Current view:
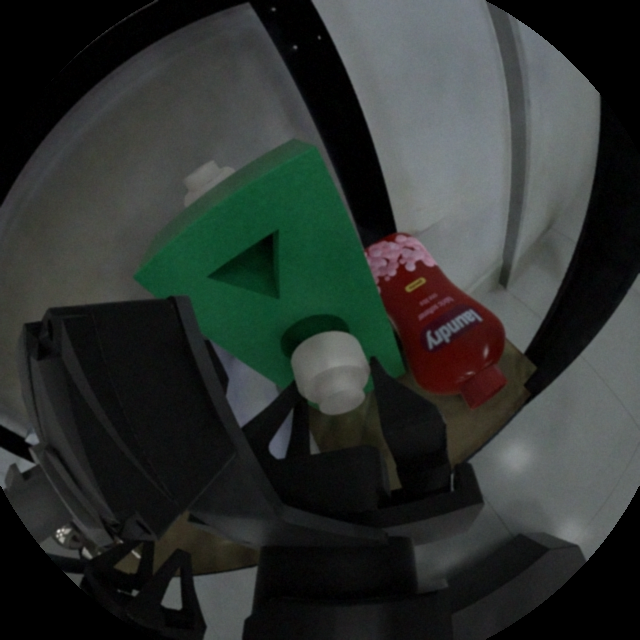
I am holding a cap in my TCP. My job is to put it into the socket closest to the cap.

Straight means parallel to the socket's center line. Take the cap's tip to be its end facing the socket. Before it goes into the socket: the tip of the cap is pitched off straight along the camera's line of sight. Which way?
Away from the lens
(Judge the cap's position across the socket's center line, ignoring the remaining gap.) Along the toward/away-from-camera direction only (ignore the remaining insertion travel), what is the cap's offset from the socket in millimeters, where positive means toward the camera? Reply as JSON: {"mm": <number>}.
{"mm": -5.0}
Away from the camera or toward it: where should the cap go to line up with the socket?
Toward it
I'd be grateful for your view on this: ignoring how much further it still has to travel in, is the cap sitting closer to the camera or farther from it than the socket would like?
farther
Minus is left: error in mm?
2.9 mm
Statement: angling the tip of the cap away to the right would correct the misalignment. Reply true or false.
false
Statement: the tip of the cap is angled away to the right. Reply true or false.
true
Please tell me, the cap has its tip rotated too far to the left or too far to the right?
Too far to the right.
